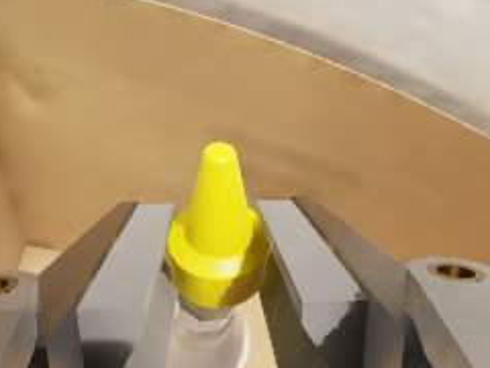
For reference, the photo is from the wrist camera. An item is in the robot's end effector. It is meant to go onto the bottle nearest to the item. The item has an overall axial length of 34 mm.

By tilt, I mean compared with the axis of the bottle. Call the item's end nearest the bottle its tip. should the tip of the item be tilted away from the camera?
yes
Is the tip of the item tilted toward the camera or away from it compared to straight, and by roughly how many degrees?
Toward the camera, 8°
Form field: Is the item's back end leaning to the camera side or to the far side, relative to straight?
The back end leans 8° to the far side.
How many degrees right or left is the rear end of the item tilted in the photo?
11° left.
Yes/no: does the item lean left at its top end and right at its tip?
yes
